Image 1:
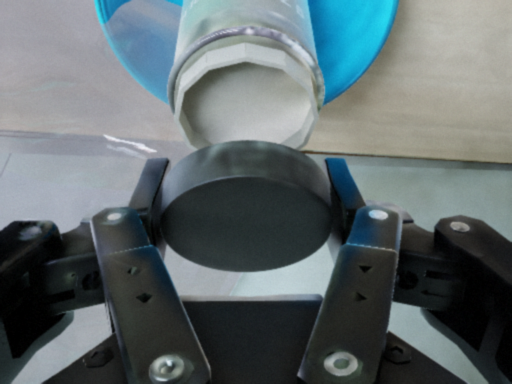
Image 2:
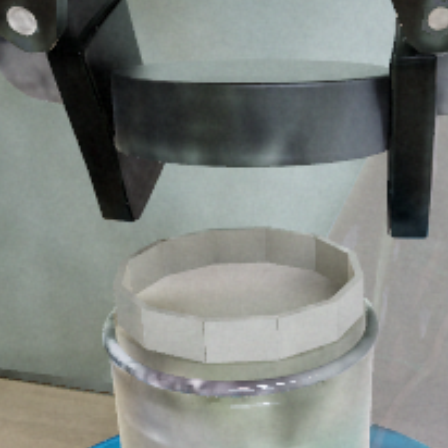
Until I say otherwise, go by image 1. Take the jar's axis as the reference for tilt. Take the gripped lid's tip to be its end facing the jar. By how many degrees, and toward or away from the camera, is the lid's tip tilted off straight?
4 degrees, toward the camera.
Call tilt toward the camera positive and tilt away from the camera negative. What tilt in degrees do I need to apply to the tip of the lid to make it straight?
-4°
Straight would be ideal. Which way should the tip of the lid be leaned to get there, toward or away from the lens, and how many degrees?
Away from the lens, 4°
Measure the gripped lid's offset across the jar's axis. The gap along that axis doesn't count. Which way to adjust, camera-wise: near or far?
Near.
